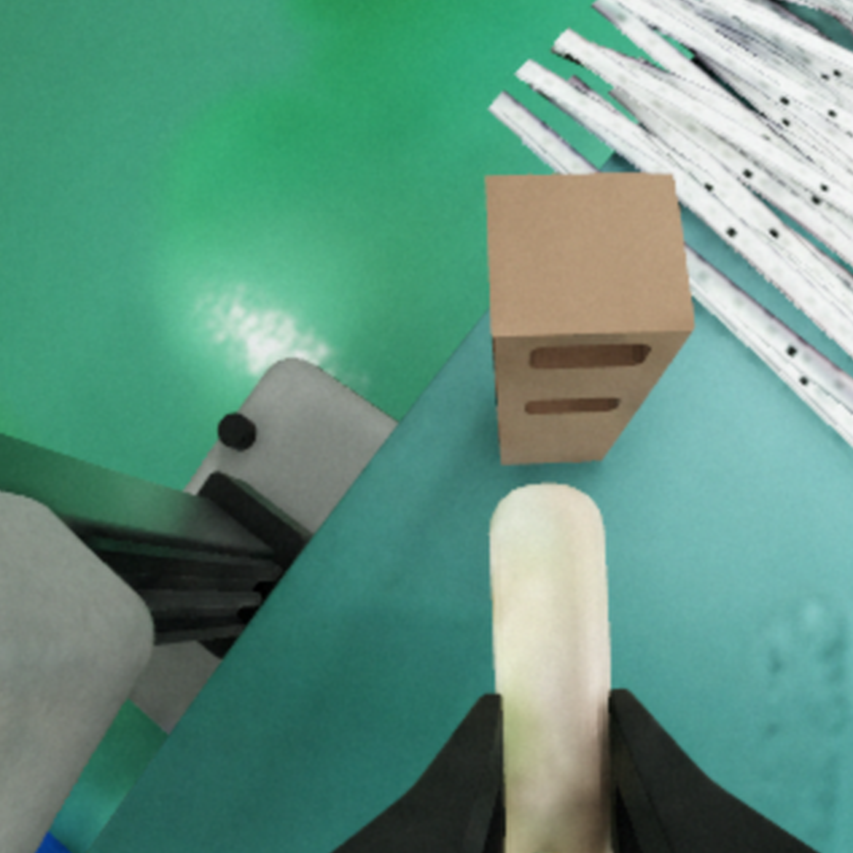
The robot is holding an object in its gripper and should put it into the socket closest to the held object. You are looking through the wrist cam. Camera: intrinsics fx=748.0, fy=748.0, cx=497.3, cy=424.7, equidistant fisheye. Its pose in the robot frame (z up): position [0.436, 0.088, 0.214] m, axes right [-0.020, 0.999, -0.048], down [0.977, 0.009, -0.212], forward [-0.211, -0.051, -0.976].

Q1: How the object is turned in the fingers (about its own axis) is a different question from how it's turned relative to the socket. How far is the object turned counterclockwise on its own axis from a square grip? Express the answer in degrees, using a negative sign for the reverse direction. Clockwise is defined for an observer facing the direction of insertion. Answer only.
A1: 20
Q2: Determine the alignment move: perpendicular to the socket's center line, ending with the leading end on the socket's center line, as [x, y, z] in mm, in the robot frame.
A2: [-0.5, 7.8, 3.9]
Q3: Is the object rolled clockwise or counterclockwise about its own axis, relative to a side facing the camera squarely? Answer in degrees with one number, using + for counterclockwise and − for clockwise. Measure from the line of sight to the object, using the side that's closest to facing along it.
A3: 20
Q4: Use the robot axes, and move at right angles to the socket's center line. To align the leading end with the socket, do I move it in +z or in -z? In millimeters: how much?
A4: +z, 3.9 mm
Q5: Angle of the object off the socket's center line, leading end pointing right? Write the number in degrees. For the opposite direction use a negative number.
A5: 0
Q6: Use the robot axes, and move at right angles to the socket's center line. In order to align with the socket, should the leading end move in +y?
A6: Yes
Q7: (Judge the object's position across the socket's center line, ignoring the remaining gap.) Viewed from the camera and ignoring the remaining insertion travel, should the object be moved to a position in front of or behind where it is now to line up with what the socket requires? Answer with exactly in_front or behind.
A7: in_front
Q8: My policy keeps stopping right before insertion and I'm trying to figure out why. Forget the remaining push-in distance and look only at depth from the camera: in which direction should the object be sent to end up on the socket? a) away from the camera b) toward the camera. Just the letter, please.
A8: b
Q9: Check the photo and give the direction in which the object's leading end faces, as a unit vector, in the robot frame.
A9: [-1.00, -0.05, 0.00]
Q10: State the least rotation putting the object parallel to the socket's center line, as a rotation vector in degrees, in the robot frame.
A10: [0, 0, 0]
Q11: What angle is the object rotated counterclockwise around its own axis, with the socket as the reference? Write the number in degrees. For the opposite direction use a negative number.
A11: 23
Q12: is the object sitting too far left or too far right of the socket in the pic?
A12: too far left
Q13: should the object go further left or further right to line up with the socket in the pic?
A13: further right
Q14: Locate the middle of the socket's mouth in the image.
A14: (589, 357)
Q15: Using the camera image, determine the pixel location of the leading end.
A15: (545, 485)
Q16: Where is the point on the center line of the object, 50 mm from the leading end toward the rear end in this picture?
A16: (556, 800)
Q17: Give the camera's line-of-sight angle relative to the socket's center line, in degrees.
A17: 73°
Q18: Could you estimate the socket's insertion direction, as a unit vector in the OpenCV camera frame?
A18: [-0.04, -0.98, 0.21]
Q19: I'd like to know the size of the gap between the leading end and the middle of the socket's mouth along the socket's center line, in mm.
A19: 19.4 mm
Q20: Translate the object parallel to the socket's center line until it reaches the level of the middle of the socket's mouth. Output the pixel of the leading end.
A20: (539, 366)
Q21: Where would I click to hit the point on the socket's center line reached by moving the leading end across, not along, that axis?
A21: (597, 479)
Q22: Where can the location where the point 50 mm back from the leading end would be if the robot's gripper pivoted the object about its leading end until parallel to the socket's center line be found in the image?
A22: (558, 801)
